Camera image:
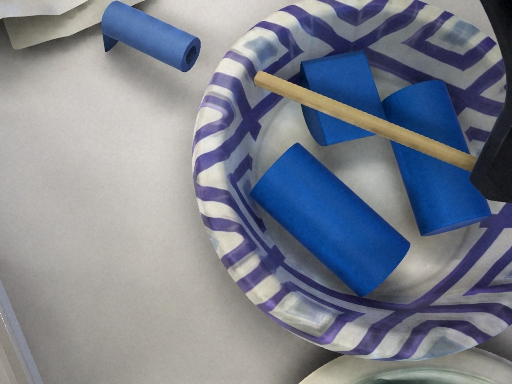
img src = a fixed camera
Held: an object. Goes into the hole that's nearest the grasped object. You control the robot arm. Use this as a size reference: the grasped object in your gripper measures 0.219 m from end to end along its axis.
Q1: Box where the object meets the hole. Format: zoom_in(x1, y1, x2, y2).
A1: zoom_in(150, 0, 320, 170)
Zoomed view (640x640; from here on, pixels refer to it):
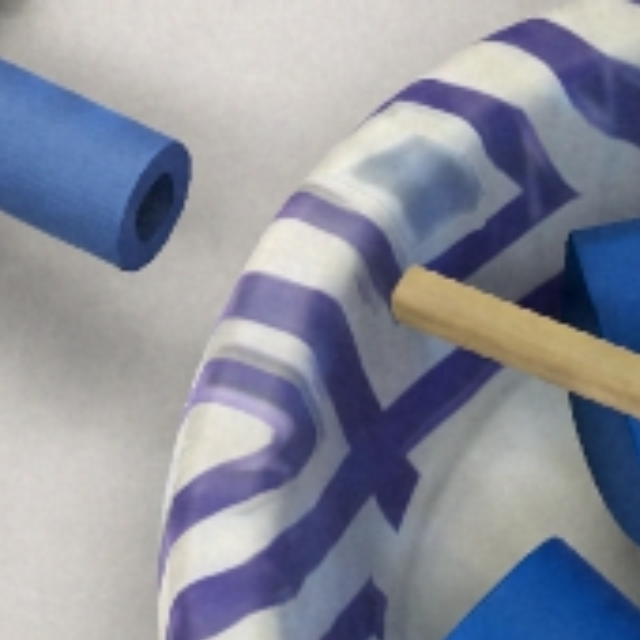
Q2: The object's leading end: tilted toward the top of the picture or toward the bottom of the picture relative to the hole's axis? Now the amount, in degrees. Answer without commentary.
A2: Down, 3°
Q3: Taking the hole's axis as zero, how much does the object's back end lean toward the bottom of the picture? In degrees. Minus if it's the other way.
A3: -3
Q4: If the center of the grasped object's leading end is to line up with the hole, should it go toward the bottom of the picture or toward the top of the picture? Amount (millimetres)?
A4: Down, 3.1 mm
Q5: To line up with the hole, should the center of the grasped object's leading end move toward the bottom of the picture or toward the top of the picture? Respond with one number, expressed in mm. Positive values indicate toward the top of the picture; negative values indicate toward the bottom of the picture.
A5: -3.1
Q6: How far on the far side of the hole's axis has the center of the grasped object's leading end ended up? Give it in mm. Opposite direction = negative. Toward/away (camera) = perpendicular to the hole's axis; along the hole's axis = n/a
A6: -6.8
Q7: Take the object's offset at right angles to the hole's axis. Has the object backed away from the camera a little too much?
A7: No
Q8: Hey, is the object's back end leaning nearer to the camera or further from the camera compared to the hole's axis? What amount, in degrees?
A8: Nearer, 6°
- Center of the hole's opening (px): [155, 207]
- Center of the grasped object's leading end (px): [403, 292]
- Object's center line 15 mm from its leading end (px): [533, 344]
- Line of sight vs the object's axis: 68°
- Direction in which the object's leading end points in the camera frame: [-0.86, -0.41, 0.31]
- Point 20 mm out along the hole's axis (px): [315, 284]
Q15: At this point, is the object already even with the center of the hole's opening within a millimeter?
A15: No
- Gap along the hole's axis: 31.1 mm
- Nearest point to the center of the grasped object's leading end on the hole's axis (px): [407, 327]
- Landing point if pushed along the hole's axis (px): [143, 169]
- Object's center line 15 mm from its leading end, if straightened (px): [534, 353]
